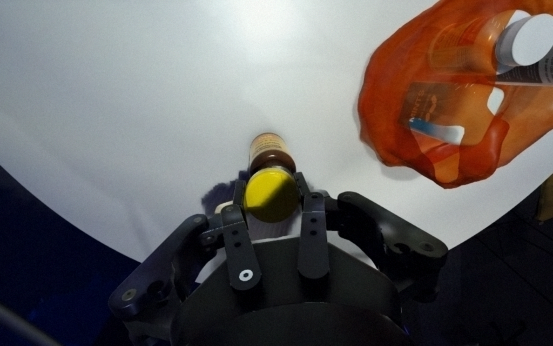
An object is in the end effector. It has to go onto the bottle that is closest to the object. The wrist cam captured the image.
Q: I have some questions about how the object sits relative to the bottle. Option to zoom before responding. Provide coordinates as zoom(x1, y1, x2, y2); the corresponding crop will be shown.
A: zoom(210, 100, 340, 230)
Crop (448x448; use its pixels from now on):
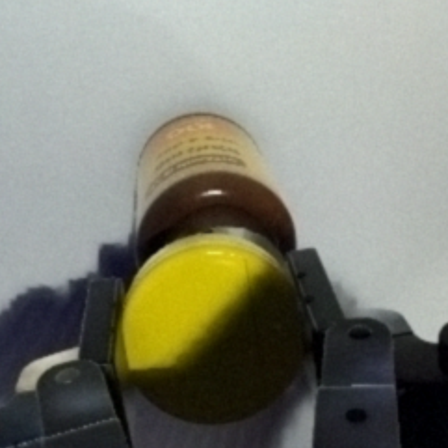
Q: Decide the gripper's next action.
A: Swing the object's rear end 12 degrees away from the camera, pivoting on its leading end. Shift the object 5 mm right and 12 mm away from the camera. Then guide it straight on.
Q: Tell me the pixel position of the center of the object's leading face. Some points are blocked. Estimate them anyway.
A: (211, 318)
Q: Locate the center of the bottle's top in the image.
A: (225, 289)
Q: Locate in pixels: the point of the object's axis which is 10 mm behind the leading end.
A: (213, 332)
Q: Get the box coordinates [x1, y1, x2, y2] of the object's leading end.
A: [124, 233, 298, 400]
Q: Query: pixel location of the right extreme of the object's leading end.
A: (297, 302)
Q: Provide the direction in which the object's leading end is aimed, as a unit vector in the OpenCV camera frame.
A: [-0.05, -0.21, 0.98]
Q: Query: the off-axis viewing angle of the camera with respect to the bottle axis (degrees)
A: 27
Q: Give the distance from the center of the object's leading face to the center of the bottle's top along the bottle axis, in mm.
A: 37
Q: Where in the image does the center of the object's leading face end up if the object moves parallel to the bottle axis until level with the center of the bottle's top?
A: (201, 254)
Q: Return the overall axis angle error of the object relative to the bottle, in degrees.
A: 12
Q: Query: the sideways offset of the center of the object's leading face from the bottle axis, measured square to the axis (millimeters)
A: 12
